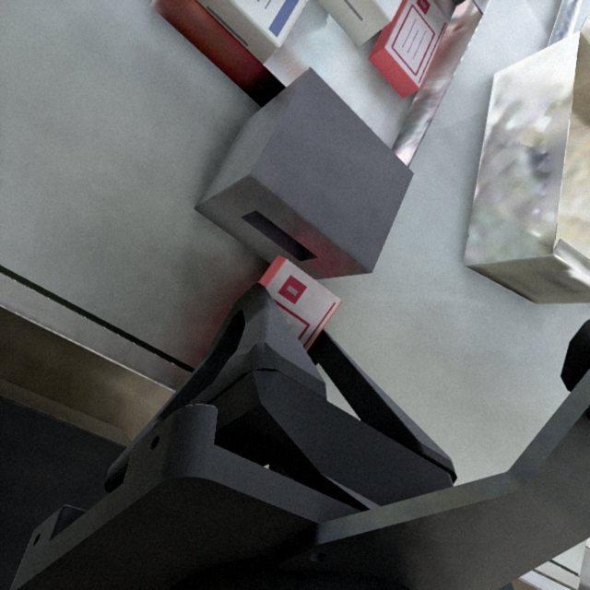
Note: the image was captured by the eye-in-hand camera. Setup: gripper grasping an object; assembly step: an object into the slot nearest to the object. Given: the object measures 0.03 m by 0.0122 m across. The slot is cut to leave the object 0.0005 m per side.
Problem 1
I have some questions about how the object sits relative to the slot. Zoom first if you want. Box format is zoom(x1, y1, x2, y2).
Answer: zoom(180, 160, 410, 390)
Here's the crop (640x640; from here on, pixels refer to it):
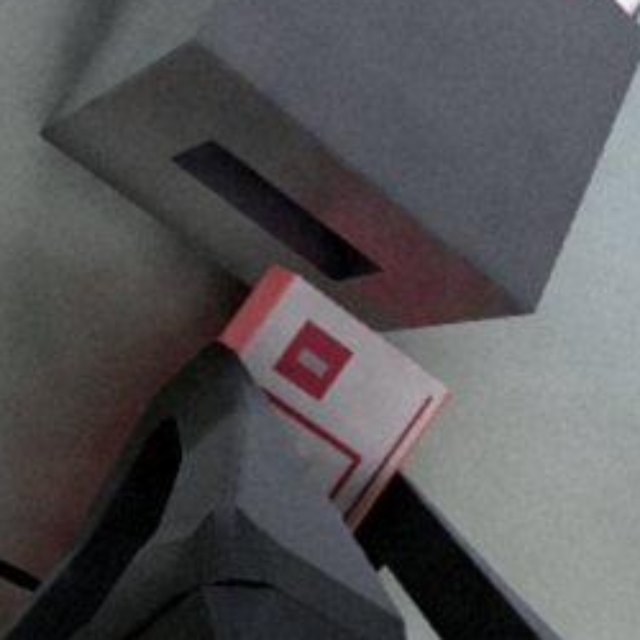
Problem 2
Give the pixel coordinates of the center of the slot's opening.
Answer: (278, 215)
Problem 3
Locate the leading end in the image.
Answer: (363, 327)
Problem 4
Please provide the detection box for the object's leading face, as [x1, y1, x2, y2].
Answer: [273, 262, 453, 391]
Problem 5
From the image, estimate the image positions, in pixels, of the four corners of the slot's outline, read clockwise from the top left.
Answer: (168, 158), (213, 138), (386, 271), (334, 281)
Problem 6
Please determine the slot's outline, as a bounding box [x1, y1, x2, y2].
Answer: [168, 138, 386, 281]
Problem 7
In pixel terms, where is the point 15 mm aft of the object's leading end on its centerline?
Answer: (303, 410)
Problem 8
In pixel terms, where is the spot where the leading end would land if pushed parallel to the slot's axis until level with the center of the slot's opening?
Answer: (377, 296)
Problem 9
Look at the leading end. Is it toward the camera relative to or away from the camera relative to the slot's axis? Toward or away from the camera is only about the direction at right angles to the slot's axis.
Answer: Away
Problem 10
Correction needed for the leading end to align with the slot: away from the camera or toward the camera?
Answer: Toward
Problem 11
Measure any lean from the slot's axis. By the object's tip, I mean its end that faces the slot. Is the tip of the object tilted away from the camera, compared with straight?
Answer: No
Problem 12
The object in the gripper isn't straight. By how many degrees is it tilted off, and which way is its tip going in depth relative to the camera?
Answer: 18°, tip toward the camera
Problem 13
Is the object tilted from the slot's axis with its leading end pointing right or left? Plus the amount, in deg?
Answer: Right, 10°
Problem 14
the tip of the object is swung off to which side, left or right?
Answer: right
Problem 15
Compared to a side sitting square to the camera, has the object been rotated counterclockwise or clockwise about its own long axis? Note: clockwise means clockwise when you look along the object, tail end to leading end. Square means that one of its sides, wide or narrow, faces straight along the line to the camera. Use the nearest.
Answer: Clockwise
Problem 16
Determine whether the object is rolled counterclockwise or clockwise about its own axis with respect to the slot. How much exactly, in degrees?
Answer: Counterclockwise, 7°
